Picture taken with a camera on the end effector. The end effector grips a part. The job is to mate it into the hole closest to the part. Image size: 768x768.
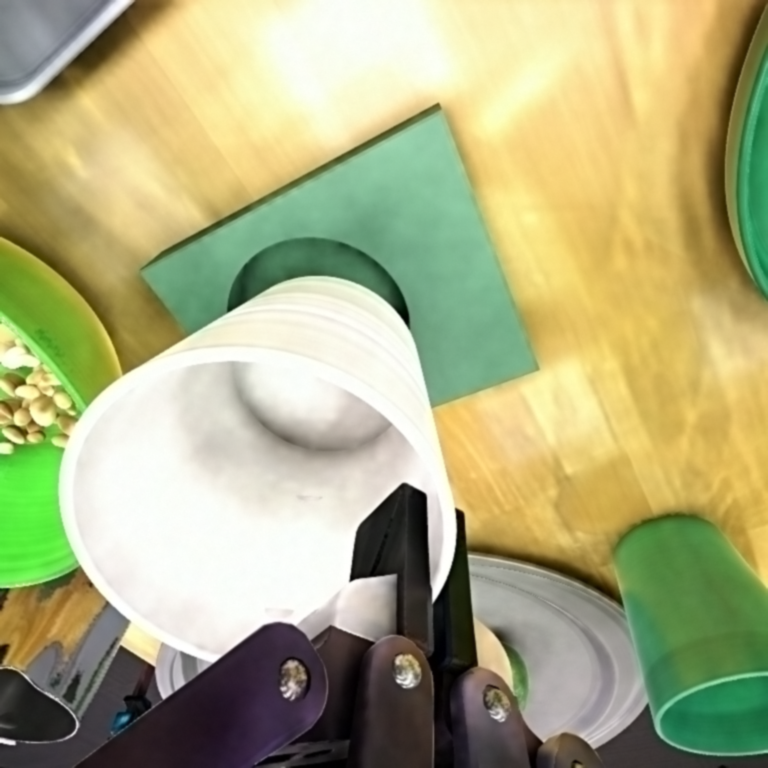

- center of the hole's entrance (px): (318, 328)
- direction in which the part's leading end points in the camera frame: [0.03, -0.39, 0.92]
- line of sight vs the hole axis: 29°
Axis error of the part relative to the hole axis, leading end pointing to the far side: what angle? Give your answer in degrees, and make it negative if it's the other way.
11
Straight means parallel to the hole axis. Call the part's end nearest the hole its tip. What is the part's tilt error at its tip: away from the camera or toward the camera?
The tip is off by 11° away from the camera.
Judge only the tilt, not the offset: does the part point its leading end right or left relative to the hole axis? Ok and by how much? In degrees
right, 3°
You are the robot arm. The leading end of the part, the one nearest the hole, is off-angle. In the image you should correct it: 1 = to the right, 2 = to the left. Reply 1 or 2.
2
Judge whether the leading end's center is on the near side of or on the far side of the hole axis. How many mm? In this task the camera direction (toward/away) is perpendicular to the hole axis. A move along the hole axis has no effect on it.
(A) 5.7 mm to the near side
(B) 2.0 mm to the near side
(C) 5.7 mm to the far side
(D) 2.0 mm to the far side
D
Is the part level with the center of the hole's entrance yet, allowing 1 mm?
no
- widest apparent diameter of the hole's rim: 186 px
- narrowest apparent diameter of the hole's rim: 160 px
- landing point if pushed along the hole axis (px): (333, 337)
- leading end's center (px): (324, 370)
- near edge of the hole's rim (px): (343, 242)
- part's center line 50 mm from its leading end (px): (294, 446)
